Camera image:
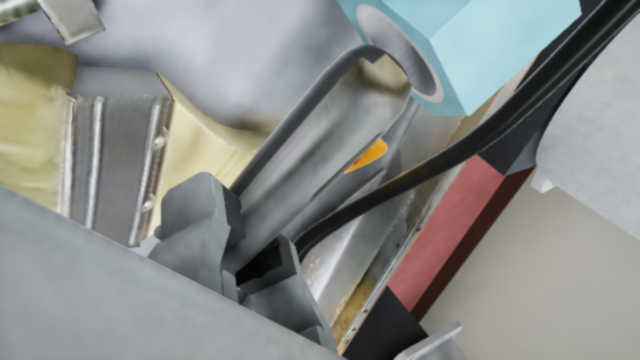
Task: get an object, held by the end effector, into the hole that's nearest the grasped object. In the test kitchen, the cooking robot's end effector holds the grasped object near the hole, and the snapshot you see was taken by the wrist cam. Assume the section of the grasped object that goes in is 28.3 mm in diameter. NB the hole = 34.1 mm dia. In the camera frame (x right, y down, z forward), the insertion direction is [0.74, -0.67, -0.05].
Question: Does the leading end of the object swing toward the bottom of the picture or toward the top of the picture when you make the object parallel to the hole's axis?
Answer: down

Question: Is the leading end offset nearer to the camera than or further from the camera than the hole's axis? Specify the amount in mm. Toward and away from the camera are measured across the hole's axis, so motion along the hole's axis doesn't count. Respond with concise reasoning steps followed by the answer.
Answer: Leading end at (393, 60), hole at (398, 55)
Gap along the axis ≈ 1.2 mm
Pushed straight in, it lands at (396, 57)
Its miss has a component of 3.2 px further from the camera
Scale that way ≈ 0.87 px/mm
Offset = 3.2 / 0.87 = 3.7 mm
Answer: further, 3.7 mm

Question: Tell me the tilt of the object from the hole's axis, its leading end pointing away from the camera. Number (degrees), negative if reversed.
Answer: 4
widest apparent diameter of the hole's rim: 107 px
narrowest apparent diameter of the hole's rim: 31 px
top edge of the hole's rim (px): (363, 15)
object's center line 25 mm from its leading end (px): (342, 115)
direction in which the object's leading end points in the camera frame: [0.68, -0.73, 0.02]
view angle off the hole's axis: 74°
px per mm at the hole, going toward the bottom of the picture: 3.1
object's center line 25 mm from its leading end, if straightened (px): (337, 112)
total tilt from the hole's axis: 6°
